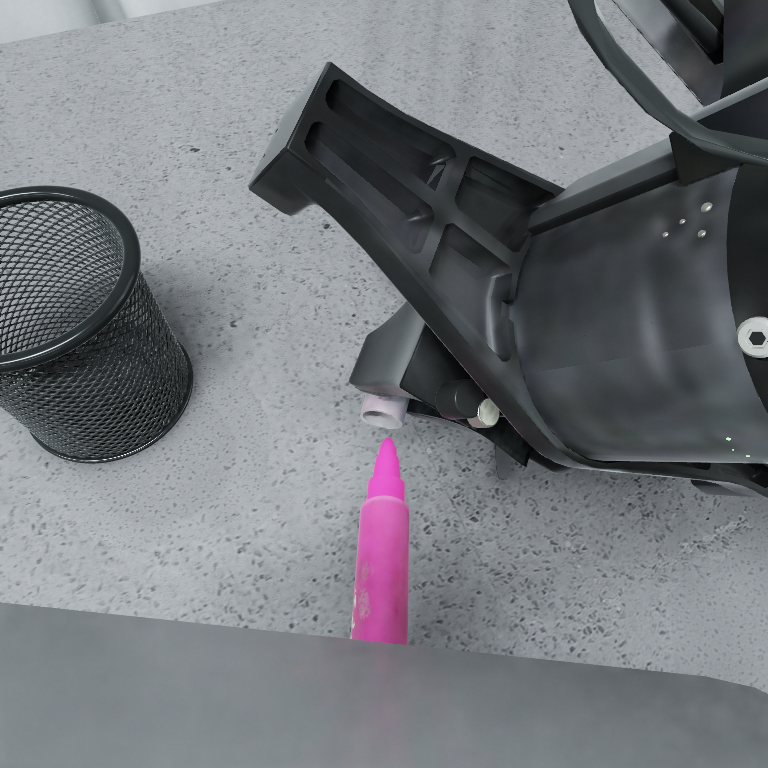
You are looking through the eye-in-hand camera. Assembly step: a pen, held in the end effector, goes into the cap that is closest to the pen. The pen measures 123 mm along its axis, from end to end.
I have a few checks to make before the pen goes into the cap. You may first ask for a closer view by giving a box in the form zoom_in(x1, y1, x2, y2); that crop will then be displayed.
zoom_in(310, 370, 460, 520)
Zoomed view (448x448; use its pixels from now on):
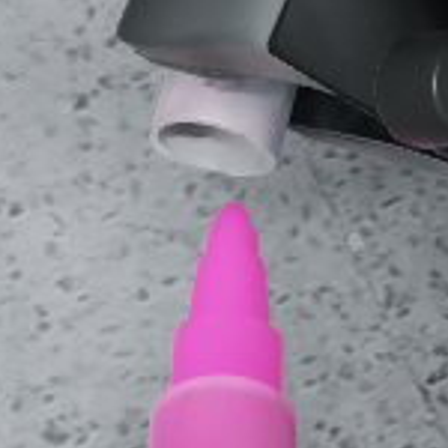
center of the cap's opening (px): (210, 148)
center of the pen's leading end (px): (233, 203)
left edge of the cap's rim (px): (156, 133)
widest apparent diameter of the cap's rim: 110 px
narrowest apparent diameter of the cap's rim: 43 px
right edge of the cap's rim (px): (265, 162)
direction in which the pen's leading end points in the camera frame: [0.04, -0.78, 0.62]
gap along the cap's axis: 6.1 mm
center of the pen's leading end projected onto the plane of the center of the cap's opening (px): (246, 154)
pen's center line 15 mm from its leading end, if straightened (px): (201, 330)

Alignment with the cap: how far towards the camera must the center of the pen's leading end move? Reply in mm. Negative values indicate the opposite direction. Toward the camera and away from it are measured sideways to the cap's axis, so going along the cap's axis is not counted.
-0.9

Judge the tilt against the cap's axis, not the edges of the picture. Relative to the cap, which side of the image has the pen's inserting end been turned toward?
Left

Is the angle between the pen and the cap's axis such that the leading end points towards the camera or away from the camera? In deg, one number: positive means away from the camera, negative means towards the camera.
13

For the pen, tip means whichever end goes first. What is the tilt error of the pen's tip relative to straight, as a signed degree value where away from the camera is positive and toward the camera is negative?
+13°
